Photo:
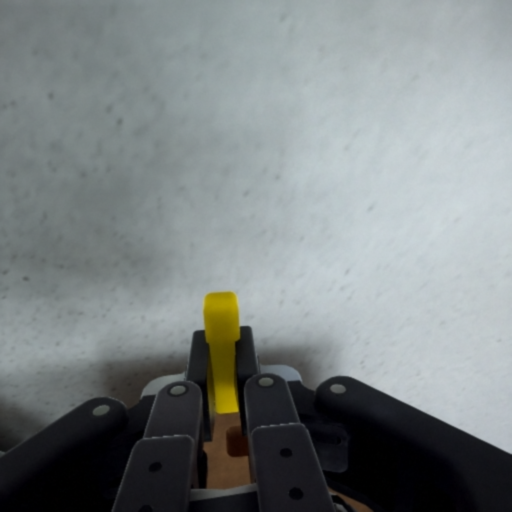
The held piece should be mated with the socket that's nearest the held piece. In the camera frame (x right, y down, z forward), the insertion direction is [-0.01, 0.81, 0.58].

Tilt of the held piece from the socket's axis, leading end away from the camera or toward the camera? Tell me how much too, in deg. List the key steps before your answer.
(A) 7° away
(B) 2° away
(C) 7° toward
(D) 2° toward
If it were straight, the held piece would be seen about 33° from end-on
It's seen about 40° from end-on
Its tail end leans 40 - 33 = 7° away from the camera, so its leading end points toward the camera
Answer: C
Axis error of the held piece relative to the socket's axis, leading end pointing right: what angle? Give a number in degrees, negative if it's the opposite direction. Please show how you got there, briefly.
Leading end at (228, 403)
50 mm back along its center line: (220, 304)
If it were straight, that would be at (222, 316)
The difference has a component of 2.0 px left
At about 2.96 px/mm, that's 2.0 / 2.96 = 0.7 mm
Its tail end leans asin(0.7 / 50) = 1° that way, so its leading end points right
Answer: 1
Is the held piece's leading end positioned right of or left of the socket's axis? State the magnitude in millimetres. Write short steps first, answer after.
Leading end at (228, 403), socket at (241, 440)
Gap along the axis ≈ 30.6 mm
Pushed straight in, it lands at (230, 441)
Its miss has a component of 11.2 px left
Scale that way ≈ 2.18 px/mm
Offset = 11.2 / 2.18 = 5.1 mm
Answer: 5.1 mm left
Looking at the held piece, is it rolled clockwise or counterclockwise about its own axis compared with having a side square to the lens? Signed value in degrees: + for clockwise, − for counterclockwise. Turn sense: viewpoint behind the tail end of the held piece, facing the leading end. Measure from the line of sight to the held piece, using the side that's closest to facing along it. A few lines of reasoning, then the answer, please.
Across its leading end, its midline runs from (214, 404) to (242, 402)
Square to the camera, that would run from (214, 405) to (241, 401)
So it's rolled about 2° clockwise
Answer: 2
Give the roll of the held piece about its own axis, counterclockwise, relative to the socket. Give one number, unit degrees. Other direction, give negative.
0
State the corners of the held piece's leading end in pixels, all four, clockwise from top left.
(214, 393), (241, 391), (242, 413), (214, 416)
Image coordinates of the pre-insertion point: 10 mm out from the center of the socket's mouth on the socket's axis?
(241, 428)
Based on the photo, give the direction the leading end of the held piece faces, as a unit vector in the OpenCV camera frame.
[0.02, 0.88, 0.48]
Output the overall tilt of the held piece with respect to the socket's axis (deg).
7
